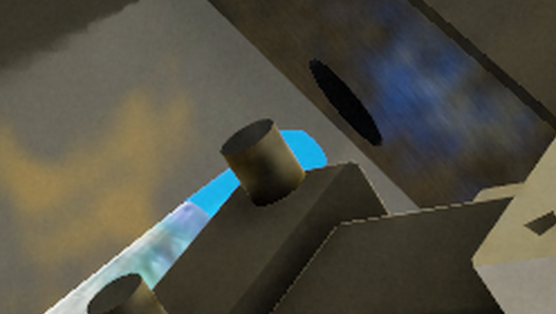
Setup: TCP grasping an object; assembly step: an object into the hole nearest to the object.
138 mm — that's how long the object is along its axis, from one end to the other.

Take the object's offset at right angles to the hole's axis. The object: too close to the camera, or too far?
Too close
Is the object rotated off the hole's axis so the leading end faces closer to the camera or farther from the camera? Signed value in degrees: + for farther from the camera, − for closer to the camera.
8
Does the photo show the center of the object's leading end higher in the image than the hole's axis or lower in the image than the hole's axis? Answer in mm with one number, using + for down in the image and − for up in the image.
2
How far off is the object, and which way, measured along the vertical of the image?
2 mm toward the bottom
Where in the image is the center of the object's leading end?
(311, 147)
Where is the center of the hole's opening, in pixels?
(345, 102)
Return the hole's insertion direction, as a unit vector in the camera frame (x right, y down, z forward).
[0.78, -0.62, 0.01]
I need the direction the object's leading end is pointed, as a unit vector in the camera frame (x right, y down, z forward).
[0.78, -0.61, 0.14]
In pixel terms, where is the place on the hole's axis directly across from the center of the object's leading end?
(299, 139)
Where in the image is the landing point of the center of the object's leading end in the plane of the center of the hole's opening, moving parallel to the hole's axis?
(358, 110)
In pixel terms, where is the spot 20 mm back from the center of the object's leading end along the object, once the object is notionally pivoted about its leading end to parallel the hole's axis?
(171, 259)
